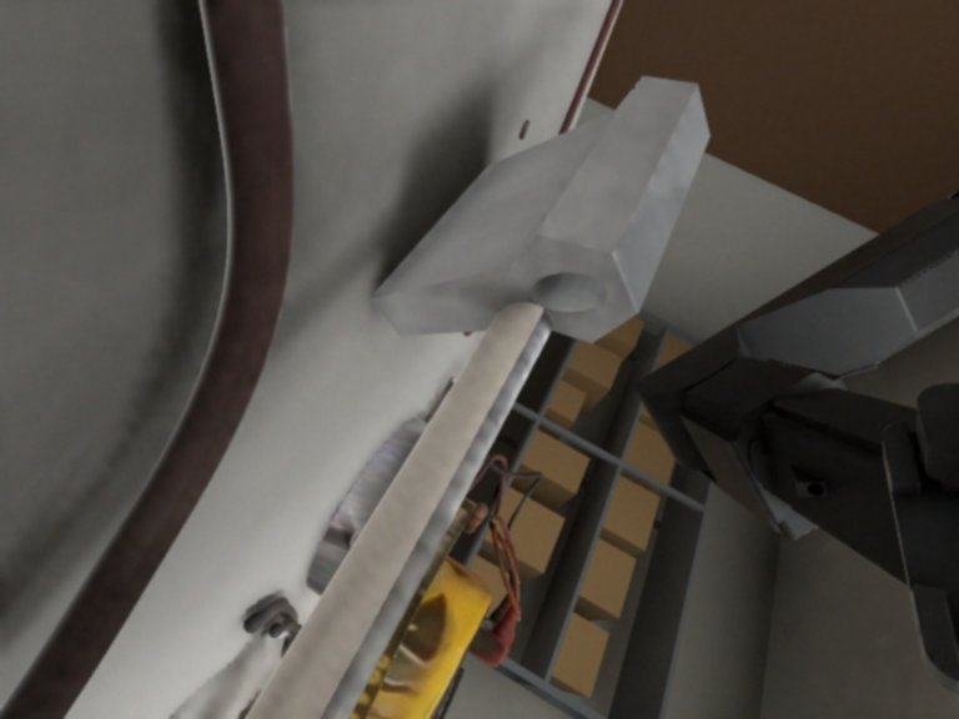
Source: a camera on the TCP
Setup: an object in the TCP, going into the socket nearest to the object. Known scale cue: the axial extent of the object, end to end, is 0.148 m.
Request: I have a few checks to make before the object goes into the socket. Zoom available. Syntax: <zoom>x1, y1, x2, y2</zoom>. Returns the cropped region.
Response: <zoom>400, 90, 770, 460</zoom>
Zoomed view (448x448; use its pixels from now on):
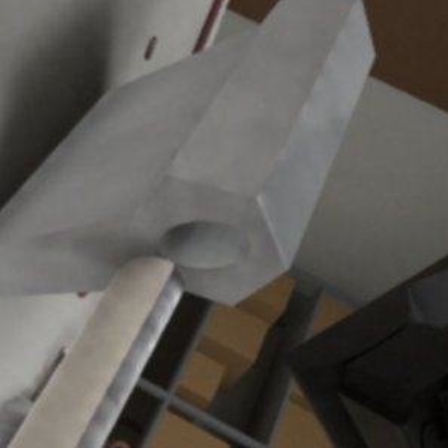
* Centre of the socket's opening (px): (201, 245)
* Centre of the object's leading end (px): (153, 269)
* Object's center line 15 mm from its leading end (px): (102, 356)
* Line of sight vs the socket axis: 45 deg
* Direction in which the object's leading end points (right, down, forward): [0.44, -0.72, 0.54]
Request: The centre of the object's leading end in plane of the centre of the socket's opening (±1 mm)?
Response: Yes
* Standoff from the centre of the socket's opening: 0.7 mm
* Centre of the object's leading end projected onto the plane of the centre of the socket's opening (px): (155, 265)
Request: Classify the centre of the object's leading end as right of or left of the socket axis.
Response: Left
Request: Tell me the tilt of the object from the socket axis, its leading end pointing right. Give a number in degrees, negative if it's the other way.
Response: -1
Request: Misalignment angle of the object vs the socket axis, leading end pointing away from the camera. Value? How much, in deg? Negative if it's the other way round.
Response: 1
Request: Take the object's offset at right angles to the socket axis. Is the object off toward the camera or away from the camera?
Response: away from the camera
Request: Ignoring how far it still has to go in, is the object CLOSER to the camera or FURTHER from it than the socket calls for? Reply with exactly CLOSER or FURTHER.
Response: FURTHER
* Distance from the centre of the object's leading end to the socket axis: 8.1 mm
